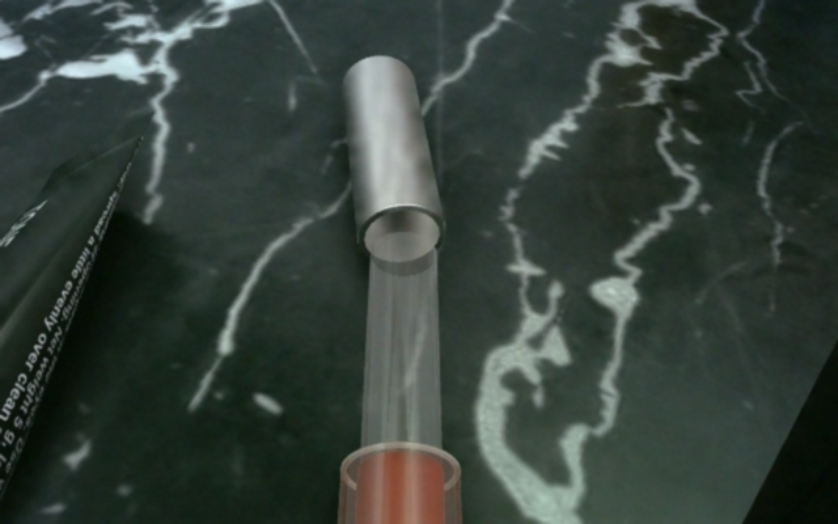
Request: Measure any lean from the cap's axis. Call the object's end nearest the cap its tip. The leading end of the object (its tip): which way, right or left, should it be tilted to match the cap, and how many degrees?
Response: Left, 7°
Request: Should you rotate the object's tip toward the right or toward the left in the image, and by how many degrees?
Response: Toward the left, 7°
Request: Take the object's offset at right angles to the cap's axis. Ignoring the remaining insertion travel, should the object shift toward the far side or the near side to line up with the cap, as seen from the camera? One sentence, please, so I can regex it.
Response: It should shift toward the near side.
